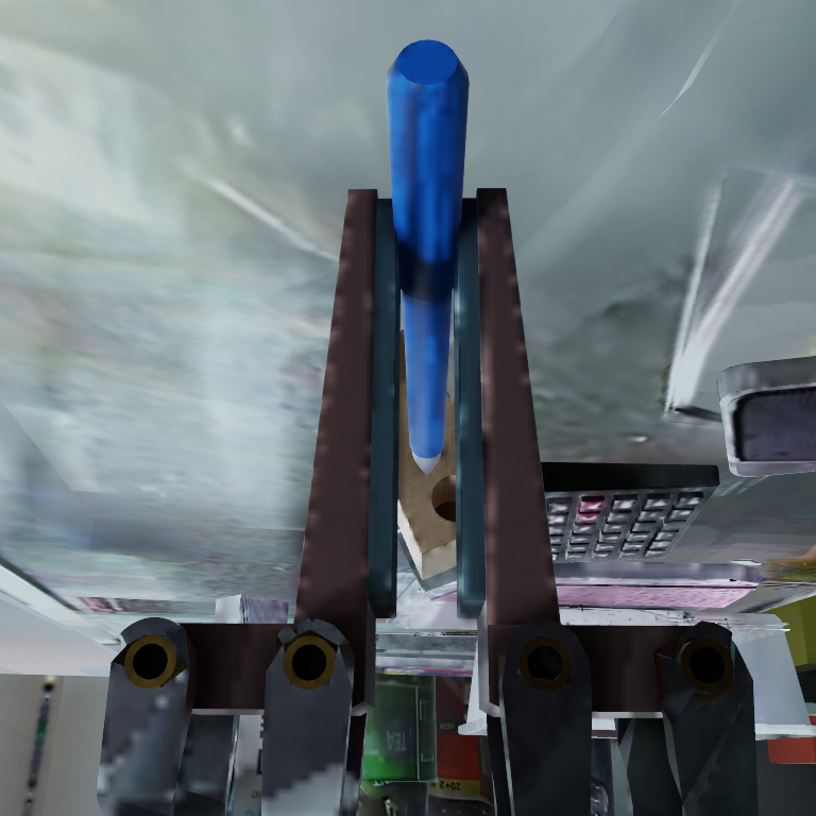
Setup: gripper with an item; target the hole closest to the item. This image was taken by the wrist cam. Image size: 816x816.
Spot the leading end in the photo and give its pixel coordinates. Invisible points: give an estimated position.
(426, 473)

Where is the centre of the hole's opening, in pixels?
(455, 498)

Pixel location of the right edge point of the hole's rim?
(479, 499)

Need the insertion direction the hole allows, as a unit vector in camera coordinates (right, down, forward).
[0.02, 0.38, 0.93]

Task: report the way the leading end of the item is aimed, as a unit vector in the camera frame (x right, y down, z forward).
[0.02, 0.41, 0.91]

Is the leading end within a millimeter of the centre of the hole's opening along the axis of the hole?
no

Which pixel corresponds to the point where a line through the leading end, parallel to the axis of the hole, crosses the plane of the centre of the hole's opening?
(426, 480)

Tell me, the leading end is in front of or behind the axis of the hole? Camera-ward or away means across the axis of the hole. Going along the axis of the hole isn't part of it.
behind

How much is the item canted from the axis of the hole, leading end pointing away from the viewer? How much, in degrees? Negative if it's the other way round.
-2

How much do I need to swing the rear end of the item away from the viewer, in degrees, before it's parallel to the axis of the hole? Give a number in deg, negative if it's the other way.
-2
